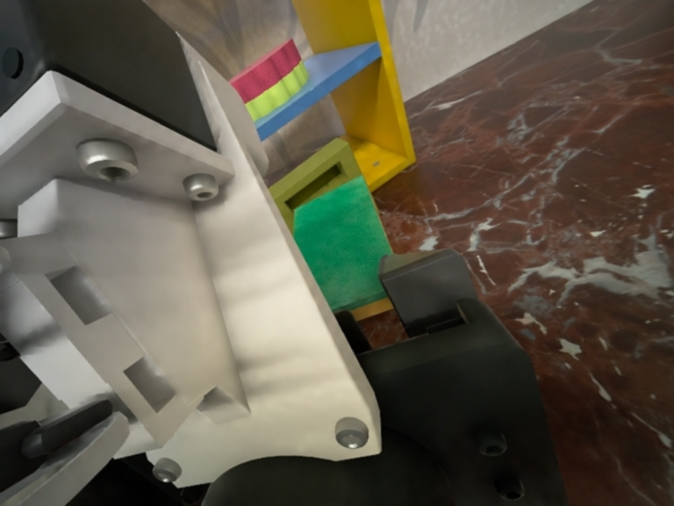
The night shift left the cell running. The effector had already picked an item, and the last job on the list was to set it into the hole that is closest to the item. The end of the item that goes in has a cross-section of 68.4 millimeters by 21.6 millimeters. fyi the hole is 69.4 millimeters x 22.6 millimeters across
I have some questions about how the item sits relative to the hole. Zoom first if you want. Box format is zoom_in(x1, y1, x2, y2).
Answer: zoom_in(200, 60, 520, 380)
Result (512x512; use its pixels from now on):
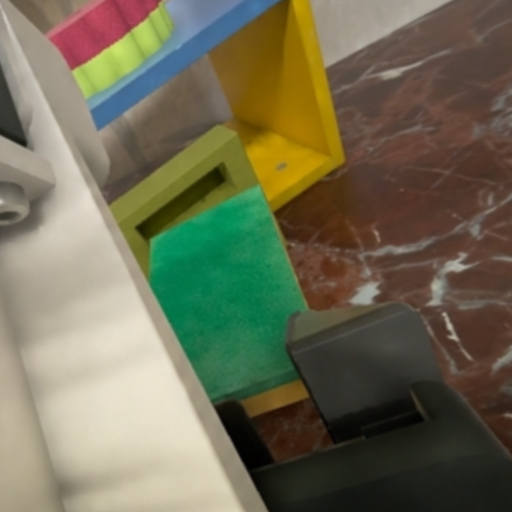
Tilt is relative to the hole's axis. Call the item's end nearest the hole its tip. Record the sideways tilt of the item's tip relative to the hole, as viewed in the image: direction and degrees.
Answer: Right, 17°
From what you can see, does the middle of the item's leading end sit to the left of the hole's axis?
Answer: No
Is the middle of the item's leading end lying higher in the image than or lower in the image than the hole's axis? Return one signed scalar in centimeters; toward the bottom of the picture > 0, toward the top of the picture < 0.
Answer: -0.07
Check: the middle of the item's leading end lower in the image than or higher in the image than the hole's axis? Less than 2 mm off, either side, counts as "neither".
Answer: neither
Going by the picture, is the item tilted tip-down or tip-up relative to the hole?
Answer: tip-up
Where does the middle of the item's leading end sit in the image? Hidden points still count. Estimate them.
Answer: (211, 226)
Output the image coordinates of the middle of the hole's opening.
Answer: (187, 208)
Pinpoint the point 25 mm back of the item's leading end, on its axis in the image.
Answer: (216, 252)
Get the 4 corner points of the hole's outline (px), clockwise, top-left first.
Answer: (133, 227), (223, 160), (237, 189), (153, 253)
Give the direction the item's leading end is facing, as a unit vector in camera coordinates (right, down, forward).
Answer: [-0.11, -0.71, 0.70]
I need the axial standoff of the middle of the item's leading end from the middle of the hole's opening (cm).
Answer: 3.31
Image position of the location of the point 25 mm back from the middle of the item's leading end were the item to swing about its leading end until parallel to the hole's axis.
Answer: (230, 244)
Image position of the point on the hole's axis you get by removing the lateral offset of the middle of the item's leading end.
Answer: (207, 228)
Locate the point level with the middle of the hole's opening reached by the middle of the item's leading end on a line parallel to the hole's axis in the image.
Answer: (191, 206)
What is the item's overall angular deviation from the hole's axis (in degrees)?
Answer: 20
